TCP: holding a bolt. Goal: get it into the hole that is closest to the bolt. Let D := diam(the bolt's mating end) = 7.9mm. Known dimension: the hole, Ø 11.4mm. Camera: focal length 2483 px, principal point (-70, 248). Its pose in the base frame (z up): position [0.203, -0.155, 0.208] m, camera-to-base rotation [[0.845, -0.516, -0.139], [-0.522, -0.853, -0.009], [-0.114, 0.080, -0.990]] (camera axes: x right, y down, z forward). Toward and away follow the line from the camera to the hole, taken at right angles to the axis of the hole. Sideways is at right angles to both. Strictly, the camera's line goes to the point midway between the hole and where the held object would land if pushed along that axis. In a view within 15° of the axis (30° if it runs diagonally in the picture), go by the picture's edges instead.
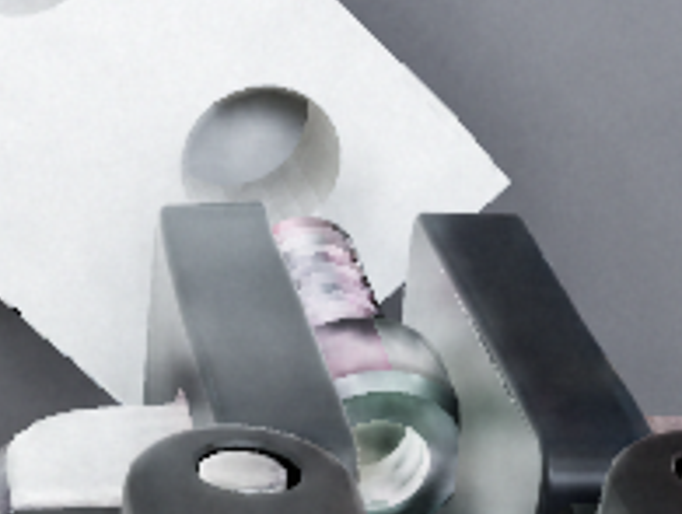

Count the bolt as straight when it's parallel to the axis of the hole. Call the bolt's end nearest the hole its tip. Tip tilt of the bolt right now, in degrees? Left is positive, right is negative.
-5.2°
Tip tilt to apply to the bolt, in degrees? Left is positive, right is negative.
+5.2°
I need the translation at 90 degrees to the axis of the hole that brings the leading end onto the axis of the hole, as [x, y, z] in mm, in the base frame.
[1.3, 5.5, 2.1]
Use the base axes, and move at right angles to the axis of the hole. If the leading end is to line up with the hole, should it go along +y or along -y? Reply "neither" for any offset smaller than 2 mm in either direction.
+y
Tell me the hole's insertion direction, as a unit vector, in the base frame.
[0.00, 0.35, -0.94]
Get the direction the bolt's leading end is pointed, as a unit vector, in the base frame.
[0.09, 0.47, -0.88]
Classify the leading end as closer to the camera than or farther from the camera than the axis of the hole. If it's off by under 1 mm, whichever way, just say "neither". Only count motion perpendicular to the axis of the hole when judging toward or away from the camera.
farther
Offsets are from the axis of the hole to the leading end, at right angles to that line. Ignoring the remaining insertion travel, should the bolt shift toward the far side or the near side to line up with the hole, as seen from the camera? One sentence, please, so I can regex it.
It should shift toward the near side.
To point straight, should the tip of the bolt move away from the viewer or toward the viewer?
away
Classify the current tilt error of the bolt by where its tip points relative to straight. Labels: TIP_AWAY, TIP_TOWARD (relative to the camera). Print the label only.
TIP_TOWARD
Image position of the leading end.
(300, 265)
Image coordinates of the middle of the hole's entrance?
(260, 162)
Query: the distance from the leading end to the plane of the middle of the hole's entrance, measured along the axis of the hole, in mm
5.4 mm
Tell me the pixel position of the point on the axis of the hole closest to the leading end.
(276, 189)
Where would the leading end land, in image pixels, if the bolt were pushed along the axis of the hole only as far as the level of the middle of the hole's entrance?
(284, 236)
